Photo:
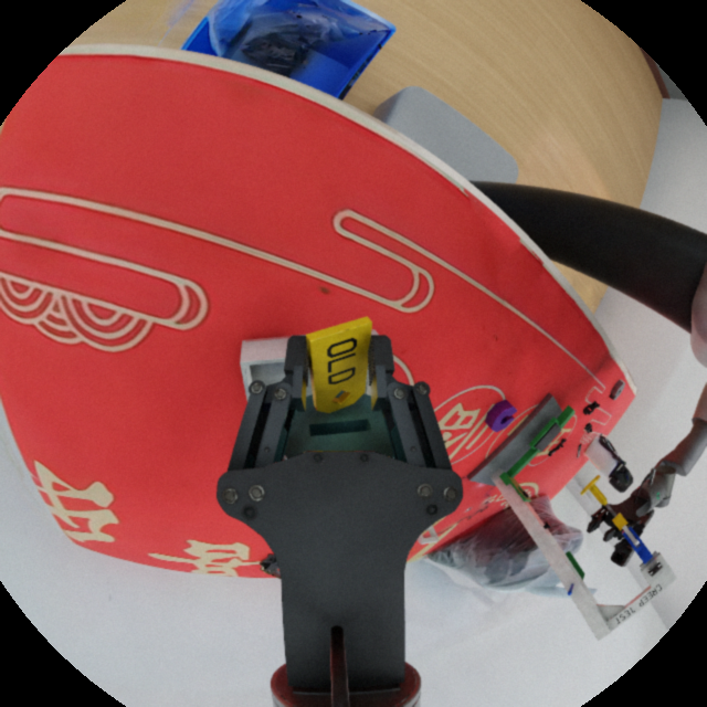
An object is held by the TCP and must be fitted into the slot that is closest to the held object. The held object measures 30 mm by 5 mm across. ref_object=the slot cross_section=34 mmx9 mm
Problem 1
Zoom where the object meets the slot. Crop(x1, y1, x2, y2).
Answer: crop(240, 270, 450, 480)
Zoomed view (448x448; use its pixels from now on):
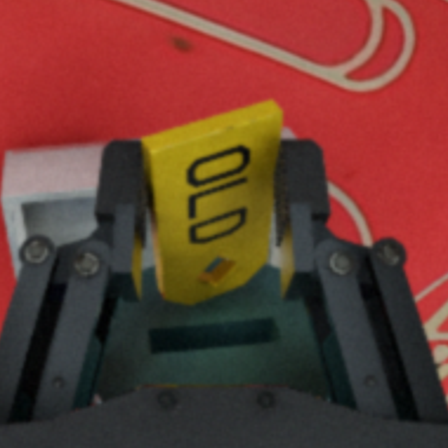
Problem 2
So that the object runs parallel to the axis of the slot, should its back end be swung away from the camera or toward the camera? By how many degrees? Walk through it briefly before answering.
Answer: Leading end at (213, 288)
50 mm back along its center line: (214, 155)
If it were straight, that would be at (214, 124)
The difference has a component of 25.4 px toward the camera
At about 2.08 px/mm, that's 25.4 / 2.08 = 12.2 mm
Its back end leans asin(12.2 / 50) = 14° that way, so its leading end points away from the camera
Answer: Away, 14°
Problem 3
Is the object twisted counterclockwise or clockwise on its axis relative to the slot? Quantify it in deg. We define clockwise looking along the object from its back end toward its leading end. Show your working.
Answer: Across its leading end, its midline runs from (181, 300) to (244, 276)
Matched to the slot, that would run from (179, 292) to (247, 284)
So it's rolled about 17° counterclockwise
Answer: Counterclockwise, 17°
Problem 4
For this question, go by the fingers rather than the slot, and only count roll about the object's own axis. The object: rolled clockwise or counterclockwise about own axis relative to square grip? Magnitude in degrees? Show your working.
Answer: Across its leading end, its midline runs from (181, 300) to (244, 276)
Square in the fingers, that would run from (178, 288) to (248, 288)
So it's rolled about 25° counterclockwise
Answer: Counterclockwise, 25°
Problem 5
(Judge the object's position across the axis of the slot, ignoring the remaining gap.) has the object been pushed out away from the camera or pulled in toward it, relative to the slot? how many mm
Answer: pushed out away from the camera, 13.9 mm
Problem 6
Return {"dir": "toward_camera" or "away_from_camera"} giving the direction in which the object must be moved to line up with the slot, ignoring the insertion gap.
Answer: {"dir": "toward_camera"}
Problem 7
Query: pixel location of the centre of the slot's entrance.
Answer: (214, 335)
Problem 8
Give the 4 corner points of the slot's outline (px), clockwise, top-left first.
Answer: (147, 329), (274, 317), (281, 340), (150, 354)
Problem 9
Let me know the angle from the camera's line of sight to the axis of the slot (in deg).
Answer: 44°
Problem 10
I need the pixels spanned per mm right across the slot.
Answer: 3.8
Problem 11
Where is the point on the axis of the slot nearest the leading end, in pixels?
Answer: (214, 324)
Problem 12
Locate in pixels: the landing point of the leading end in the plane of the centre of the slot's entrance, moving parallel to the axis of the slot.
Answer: (213, 300)
